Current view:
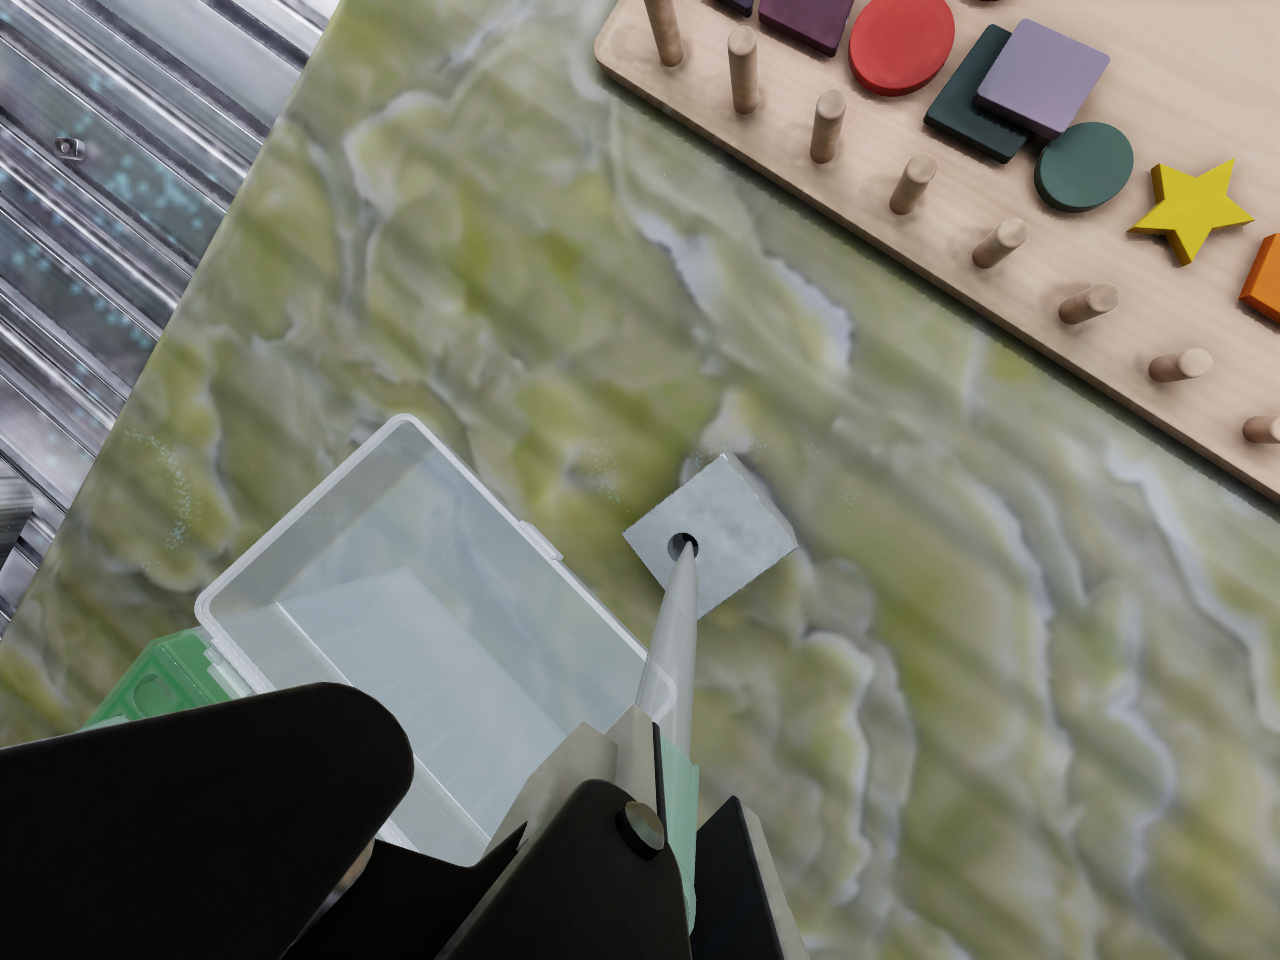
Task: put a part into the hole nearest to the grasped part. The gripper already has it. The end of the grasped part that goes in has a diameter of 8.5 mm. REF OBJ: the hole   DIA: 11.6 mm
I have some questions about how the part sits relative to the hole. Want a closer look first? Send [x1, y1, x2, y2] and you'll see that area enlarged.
[630, 490, 730, 590]
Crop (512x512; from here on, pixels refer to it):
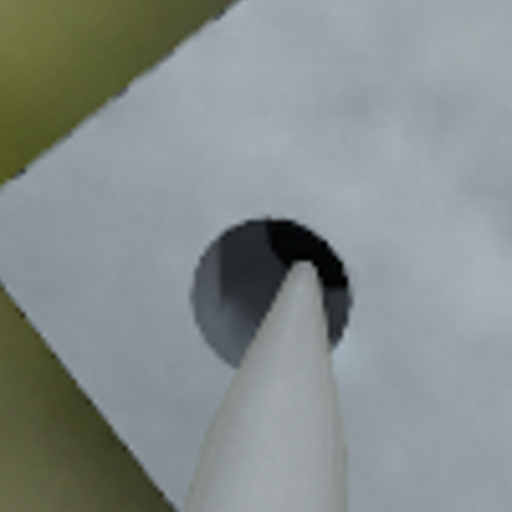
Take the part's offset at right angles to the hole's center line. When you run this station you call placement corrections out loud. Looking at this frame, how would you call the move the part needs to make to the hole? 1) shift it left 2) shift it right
1
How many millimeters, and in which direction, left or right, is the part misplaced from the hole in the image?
3.0 mm, right
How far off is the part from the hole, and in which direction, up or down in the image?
2.6 mm up
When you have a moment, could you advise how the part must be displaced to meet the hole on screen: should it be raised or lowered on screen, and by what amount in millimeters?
Lowered, 2.6 mm
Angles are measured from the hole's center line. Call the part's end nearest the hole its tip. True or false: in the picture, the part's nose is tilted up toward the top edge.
True
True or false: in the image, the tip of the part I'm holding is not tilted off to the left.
False
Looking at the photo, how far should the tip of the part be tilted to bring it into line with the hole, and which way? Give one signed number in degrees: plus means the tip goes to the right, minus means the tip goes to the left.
5°
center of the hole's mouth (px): (270, 298)
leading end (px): (303, 275)
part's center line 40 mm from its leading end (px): (272, 474)
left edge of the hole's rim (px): (190, 295)
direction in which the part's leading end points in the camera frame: [0.12, -0.19, 0.97]
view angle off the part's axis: 17°
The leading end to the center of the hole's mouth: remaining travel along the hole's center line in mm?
Hard to tell when looking along the axis: probably 0 to 19 mm. A look from the side would settle it.
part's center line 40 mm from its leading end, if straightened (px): (215, 385)
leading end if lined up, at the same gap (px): (260, 310)
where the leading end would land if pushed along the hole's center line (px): (312, 263)
